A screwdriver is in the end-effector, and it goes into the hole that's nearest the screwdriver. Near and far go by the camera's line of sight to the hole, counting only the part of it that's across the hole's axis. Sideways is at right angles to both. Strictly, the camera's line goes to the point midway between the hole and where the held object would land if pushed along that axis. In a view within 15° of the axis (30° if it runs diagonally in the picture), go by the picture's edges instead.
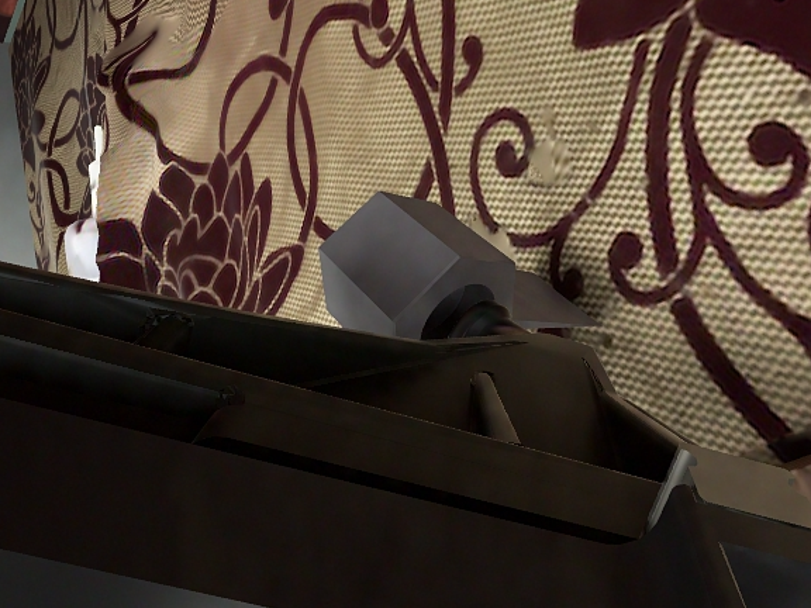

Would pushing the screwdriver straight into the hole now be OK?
Not yet. Tilt the screwdriver's rear end 7° toward the bottom of the picture and 3° to the near side, pivoting on its leading end. Then guide it straight in.
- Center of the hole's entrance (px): (458, 323)
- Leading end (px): (472, 332)
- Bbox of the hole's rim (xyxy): [420, 284, 494, 362]
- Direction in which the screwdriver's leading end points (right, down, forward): [-0.76, -0.40, 0.51]
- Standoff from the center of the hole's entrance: 4.7 mm
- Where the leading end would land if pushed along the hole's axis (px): (459, 321)
